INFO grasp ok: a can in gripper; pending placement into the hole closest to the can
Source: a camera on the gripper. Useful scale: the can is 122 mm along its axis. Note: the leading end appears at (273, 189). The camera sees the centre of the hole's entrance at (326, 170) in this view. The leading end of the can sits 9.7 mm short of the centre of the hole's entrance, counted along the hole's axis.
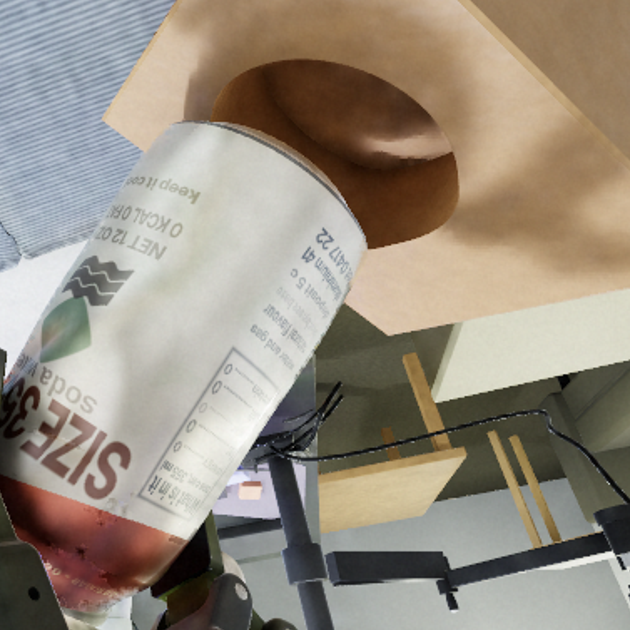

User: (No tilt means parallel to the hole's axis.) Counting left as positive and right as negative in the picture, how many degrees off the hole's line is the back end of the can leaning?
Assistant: 6°
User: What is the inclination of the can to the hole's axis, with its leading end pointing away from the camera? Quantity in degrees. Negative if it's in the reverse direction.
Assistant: -11
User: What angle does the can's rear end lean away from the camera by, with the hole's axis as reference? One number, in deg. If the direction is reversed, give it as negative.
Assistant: 11
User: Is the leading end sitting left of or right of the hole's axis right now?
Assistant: Left
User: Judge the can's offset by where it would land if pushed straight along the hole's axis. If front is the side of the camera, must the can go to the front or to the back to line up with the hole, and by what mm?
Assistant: To the front, 3.8 mm.
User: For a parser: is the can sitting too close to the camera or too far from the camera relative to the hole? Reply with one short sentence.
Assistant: It is too far from the camera.
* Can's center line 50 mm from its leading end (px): (172, 339)
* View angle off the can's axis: 68°
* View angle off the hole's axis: 53°
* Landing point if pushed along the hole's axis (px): (288, 162)
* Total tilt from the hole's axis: 13°
